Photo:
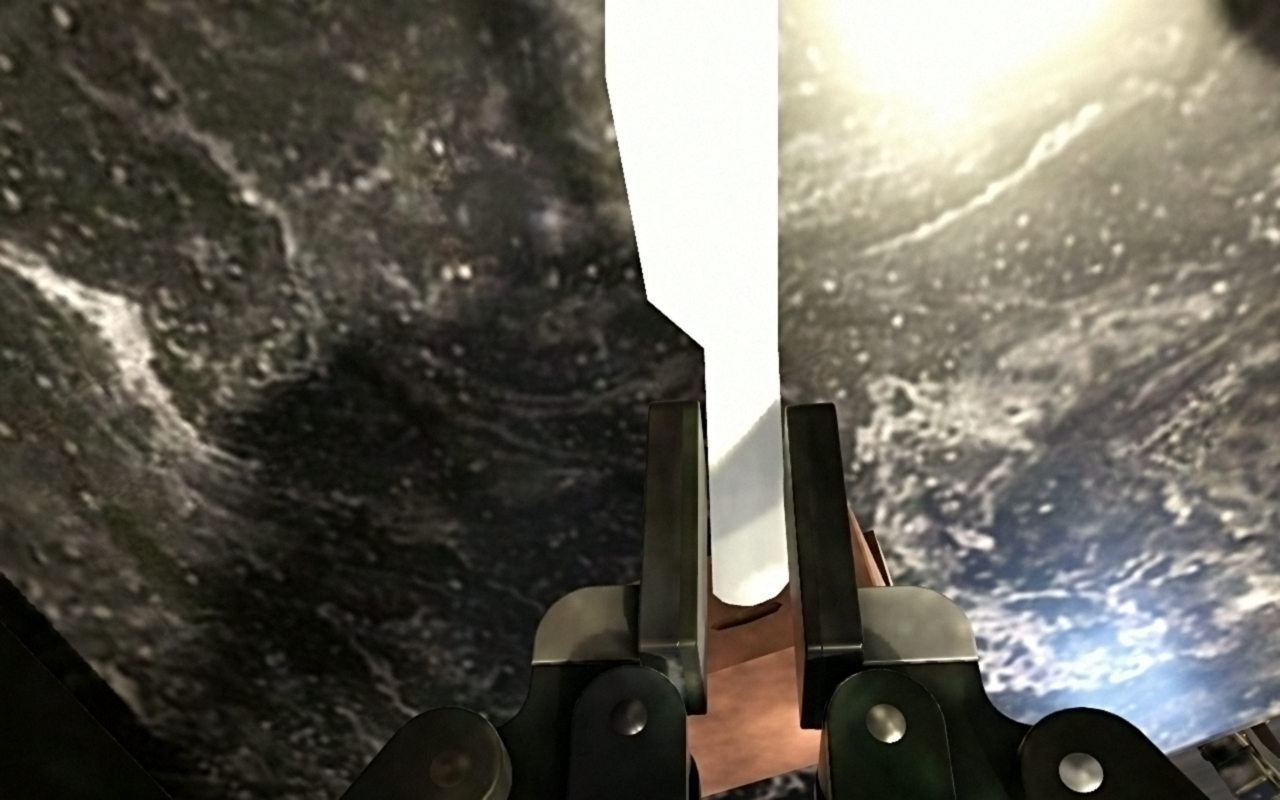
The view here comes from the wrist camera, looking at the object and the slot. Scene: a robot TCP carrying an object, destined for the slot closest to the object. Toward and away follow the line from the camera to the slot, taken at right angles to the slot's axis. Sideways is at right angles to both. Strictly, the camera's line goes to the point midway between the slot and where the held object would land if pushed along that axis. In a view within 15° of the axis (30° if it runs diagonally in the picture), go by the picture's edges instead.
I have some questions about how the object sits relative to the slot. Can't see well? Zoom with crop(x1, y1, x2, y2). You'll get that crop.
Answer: crop(610, 410, 920, 720)
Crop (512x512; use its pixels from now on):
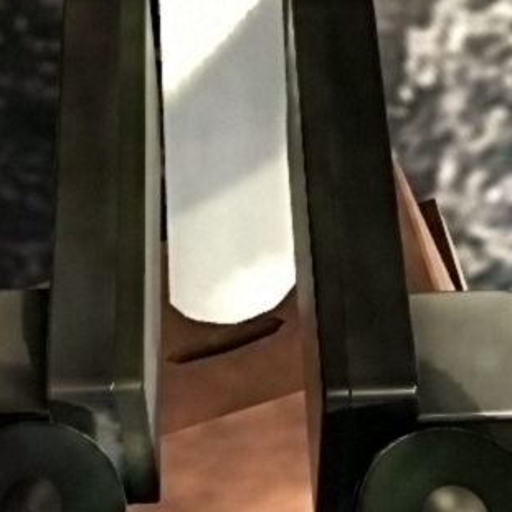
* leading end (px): (236, 316)
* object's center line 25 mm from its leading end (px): (224, 193)
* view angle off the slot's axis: 35.5°
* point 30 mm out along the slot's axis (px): (126, 189)
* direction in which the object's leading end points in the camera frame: [0.13, 0.61, 0.78]
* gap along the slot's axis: 7.8 mm
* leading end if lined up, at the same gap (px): (201, 305)
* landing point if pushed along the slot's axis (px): (259, 353)
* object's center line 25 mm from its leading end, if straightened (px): (152, 182)
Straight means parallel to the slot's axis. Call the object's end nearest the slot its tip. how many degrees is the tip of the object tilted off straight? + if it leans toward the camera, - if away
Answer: -11.8°
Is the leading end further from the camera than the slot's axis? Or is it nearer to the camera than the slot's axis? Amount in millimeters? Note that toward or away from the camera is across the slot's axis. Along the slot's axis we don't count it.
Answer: 3.5 mm nearer
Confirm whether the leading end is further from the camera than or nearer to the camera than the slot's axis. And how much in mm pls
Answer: 3.5 mm nearer
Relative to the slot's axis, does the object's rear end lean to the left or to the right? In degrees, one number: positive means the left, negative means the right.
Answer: -11.9
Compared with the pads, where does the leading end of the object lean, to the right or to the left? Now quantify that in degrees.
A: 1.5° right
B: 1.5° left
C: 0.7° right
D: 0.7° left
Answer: A
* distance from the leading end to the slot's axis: 4.3 mm
